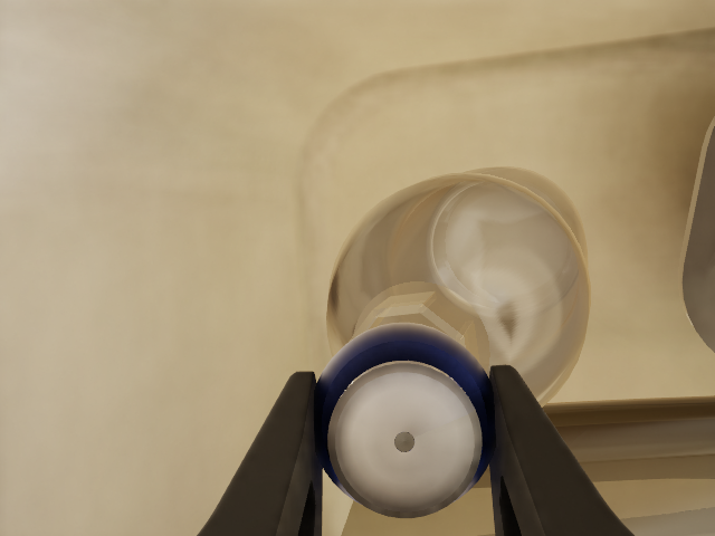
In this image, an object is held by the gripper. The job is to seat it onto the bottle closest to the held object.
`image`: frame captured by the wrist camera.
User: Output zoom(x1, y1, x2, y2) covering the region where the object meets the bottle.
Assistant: zoom(250, 226, 560, 536)
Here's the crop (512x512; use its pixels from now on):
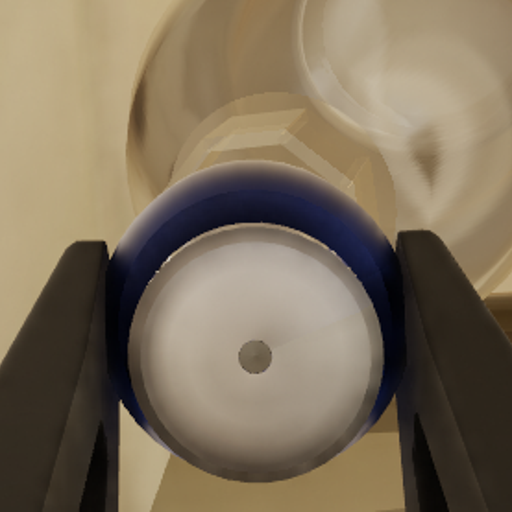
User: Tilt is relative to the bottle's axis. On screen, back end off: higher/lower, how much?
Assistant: Higher, 10°
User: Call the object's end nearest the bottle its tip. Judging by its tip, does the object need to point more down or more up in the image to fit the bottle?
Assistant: up
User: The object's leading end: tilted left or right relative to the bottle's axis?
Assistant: left
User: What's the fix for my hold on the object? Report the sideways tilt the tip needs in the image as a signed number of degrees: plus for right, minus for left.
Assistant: 12°
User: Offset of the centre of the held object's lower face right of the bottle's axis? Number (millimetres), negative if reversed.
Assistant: 0
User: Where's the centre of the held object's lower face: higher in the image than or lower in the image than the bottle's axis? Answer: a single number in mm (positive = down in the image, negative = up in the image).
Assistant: 5
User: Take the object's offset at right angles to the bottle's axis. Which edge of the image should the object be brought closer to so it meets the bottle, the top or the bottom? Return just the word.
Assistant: top
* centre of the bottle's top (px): (258, 233)
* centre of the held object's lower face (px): (253, 299)
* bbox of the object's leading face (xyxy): [114, 159, 394, 440]
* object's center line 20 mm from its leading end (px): (254, 334)
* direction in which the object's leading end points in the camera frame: [0.05, 0.04, 1.00]
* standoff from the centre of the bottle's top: 4 mm
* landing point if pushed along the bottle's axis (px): (261, 287)
